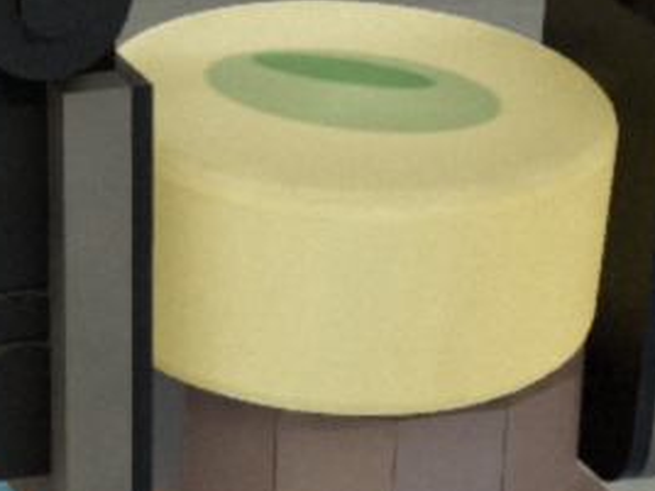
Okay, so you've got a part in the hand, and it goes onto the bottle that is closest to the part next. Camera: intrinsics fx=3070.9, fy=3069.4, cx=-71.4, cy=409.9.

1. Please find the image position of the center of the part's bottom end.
x=333, y=300
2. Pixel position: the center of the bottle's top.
x=368, y=338
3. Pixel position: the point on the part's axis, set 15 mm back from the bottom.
x=348, y=125
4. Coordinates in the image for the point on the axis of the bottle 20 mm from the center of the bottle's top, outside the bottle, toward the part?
x=377, y=96
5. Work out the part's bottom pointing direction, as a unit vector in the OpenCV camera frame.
[-0.01, 0.88, 0.48]
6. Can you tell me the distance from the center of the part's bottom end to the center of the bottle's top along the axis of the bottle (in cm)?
0.36 cm
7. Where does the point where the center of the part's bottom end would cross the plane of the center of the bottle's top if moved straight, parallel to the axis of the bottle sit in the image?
x=332, y=342
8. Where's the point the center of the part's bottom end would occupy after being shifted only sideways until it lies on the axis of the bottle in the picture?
x=369, y=295
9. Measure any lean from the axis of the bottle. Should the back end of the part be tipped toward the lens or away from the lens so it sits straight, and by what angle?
Away from the lens, 6°
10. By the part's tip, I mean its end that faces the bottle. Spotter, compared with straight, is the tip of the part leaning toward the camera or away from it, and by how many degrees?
Away from the camera, 6°
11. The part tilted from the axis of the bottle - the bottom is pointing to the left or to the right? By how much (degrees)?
left, 3°
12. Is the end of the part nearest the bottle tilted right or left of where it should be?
left
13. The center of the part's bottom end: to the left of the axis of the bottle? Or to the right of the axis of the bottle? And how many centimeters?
left, 0.28 cm
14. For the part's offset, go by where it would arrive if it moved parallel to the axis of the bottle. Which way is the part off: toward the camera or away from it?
Toward the camera, 1.3 mm.
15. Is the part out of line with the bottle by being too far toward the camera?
Yes
